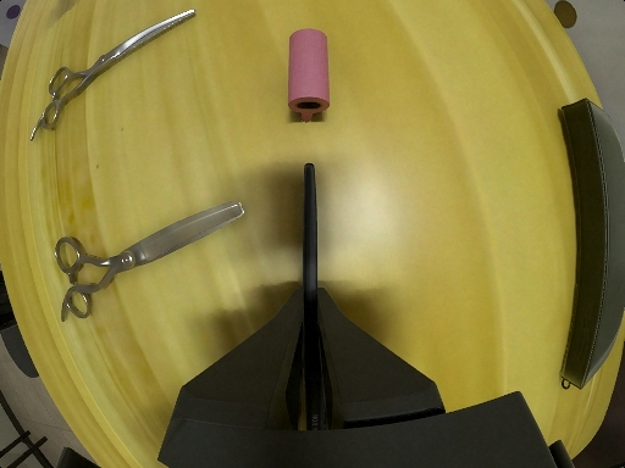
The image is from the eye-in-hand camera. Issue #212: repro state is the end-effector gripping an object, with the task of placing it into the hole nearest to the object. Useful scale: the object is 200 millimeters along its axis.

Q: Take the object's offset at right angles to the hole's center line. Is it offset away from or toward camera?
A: Away
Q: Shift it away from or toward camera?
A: Toward
